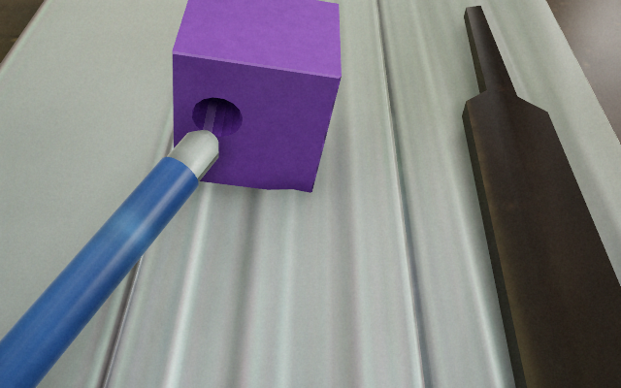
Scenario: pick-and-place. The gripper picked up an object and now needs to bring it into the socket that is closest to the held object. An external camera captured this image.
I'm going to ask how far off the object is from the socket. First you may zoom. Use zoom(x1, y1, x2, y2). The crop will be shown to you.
zoom(100, 20, 310, 230)
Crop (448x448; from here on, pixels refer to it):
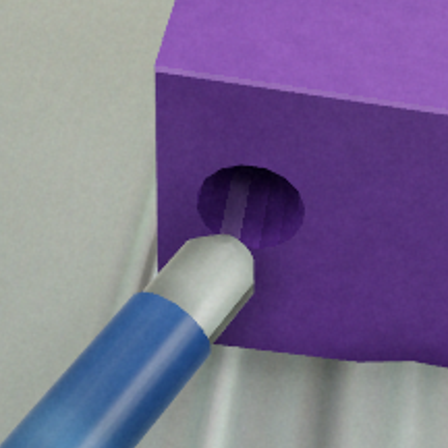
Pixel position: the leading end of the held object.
[233, 251]
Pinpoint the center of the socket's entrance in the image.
[250, 208]
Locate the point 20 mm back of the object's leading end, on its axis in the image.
[123, 382]
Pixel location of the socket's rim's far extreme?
[242, 247]
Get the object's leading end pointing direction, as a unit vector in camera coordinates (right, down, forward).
[0.46, -0.71, 0.54]
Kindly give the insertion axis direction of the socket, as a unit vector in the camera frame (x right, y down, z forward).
[0.02, -0.74, 0.67]
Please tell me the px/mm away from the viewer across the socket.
6.4
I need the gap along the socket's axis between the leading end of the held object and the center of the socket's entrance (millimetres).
12.5 mm
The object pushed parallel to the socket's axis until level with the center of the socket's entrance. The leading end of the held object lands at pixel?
[248, 179]
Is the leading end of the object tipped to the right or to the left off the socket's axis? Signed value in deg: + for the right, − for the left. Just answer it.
23.9
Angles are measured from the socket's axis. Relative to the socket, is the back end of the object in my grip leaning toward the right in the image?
No
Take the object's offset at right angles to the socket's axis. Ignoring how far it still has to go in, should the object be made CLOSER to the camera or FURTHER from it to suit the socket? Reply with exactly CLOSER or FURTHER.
FURTHER
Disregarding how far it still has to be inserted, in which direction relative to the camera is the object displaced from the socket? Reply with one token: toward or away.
toward
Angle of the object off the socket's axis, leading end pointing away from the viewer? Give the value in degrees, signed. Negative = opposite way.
-12.1
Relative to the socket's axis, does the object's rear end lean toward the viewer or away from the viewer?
Away
